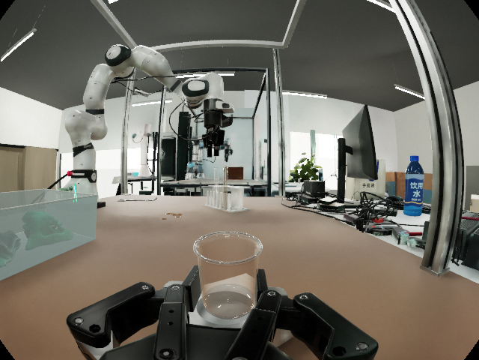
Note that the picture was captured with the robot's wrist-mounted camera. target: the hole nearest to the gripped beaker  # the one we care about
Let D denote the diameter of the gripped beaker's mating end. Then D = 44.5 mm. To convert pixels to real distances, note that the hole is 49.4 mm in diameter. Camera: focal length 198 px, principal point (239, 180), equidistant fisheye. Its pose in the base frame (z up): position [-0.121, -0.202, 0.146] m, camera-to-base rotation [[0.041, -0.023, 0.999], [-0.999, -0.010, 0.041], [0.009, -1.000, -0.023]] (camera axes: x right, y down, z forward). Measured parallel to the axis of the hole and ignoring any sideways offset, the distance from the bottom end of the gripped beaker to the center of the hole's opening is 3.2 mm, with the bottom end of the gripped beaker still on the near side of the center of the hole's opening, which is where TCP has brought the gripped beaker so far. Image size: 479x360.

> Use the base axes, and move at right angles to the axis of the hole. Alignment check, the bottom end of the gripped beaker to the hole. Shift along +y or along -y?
+y
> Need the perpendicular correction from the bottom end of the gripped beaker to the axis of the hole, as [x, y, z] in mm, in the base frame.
[-0.8, 3.2, 0.0]
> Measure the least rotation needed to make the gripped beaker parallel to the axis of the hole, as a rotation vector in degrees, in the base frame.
[0, 8, 0]
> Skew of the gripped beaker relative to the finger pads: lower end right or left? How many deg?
0 deg
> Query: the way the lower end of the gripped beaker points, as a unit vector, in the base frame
[0.14, 0.00, -0.99]
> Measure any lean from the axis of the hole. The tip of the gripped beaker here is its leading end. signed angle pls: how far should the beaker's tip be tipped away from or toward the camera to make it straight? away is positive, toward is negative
-8°
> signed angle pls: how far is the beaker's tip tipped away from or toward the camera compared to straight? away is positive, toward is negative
+8°
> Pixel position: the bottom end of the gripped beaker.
(229, 302)
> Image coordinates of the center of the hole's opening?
(225, 306)
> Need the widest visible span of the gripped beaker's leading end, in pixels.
49 px
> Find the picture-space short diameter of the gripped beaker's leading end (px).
33 px
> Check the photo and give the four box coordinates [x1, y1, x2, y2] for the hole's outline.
[196, 291, 254, 324]
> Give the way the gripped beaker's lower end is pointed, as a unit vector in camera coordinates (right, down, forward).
[-0.01, 0.99, 0.16]
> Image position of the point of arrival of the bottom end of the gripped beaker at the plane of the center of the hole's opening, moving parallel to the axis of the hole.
(229, 305)
